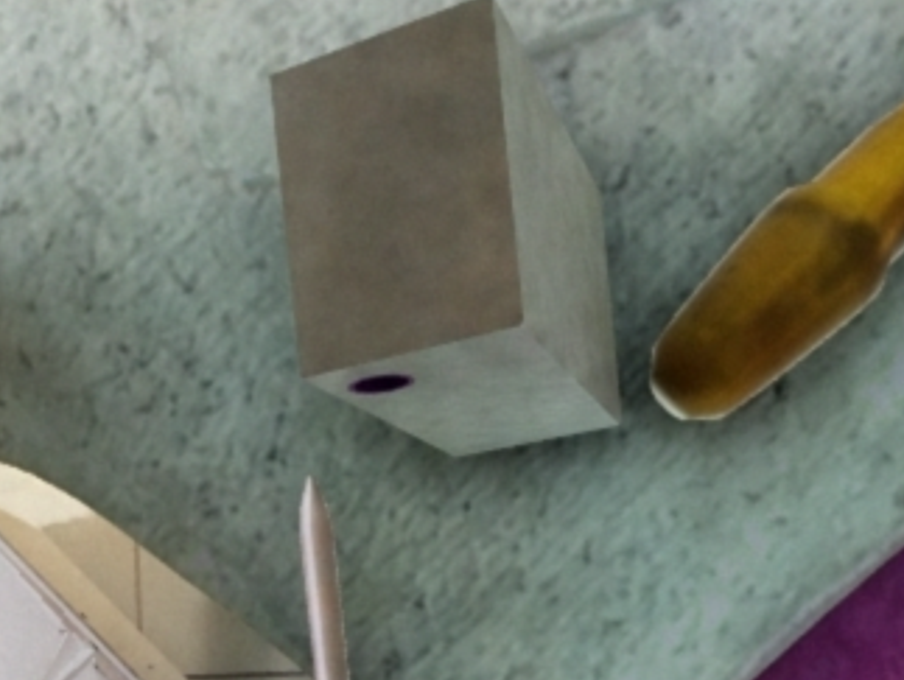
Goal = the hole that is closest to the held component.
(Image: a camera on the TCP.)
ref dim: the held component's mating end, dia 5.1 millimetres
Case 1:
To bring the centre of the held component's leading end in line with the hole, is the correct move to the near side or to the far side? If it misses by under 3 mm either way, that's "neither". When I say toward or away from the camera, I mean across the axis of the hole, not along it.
neither
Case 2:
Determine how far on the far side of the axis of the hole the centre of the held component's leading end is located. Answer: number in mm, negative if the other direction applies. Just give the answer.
-1.4
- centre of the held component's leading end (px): (310, 476)
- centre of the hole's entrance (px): (381, 384)
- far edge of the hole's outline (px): (380, 392)
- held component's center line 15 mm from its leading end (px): (320, 571)
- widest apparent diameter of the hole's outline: 56 px
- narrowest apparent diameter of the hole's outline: 16 px
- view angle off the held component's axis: 72°
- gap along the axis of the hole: 13.1 mm
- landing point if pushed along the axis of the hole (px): (301, 391)
